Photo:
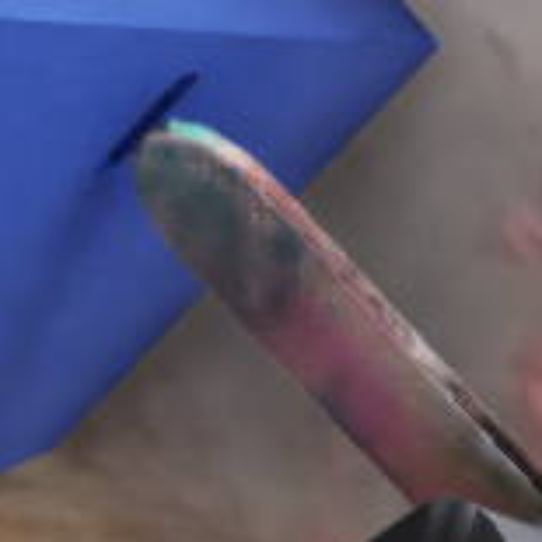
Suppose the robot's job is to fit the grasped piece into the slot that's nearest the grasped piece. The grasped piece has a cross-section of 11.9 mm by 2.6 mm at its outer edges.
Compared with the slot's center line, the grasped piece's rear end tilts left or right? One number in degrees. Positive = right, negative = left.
7

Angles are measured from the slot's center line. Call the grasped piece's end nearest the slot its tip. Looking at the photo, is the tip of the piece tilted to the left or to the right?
To the left.

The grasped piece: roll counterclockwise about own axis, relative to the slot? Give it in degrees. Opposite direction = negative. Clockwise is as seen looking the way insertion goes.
14

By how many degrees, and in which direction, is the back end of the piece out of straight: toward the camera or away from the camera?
21°, away from the camera

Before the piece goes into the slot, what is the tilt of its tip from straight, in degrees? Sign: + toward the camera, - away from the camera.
+21°
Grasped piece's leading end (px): (146, 132)
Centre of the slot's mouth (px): (145, 124)
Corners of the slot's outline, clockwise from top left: (182, 74), (202, 74), (110, 172), (88, 174)
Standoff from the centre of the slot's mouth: 1.6 mm
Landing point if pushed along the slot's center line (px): (136, 118)
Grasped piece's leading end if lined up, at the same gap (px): (155, 137)
